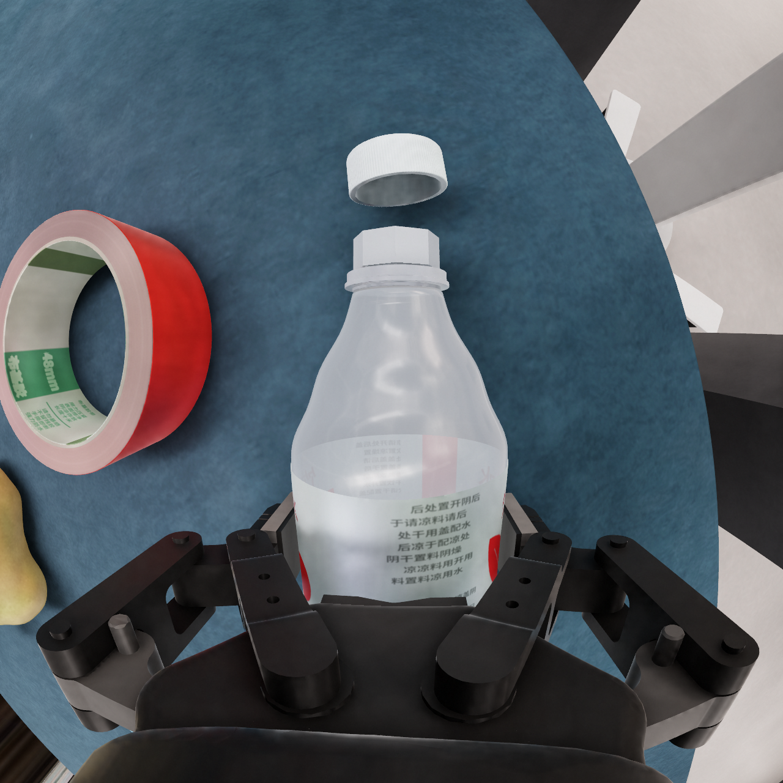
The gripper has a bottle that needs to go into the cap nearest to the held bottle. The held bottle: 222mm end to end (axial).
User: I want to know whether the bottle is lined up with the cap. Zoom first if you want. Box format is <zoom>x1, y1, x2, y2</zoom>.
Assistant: <zoom>120, 100, 590, 570</zoom>
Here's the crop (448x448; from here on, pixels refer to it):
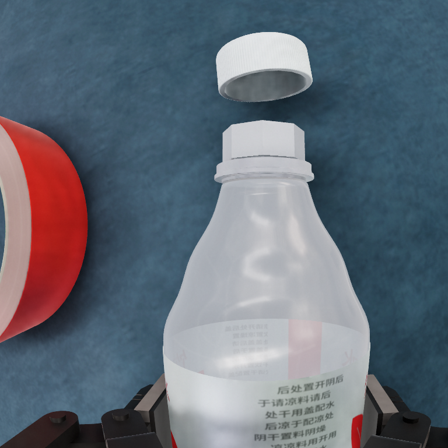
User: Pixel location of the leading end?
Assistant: (263, 131)
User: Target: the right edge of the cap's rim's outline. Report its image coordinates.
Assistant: (306, 82)
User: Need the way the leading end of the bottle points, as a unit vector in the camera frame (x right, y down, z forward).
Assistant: [-0.01, -0.99, -0.12]
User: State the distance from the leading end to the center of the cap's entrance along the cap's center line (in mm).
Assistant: 16.3 mm
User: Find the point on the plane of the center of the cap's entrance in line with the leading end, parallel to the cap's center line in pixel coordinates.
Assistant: (257, 85)
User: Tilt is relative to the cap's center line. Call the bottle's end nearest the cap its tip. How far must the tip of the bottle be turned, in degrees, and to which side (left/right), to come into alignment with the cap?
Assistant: 6 degrees, left
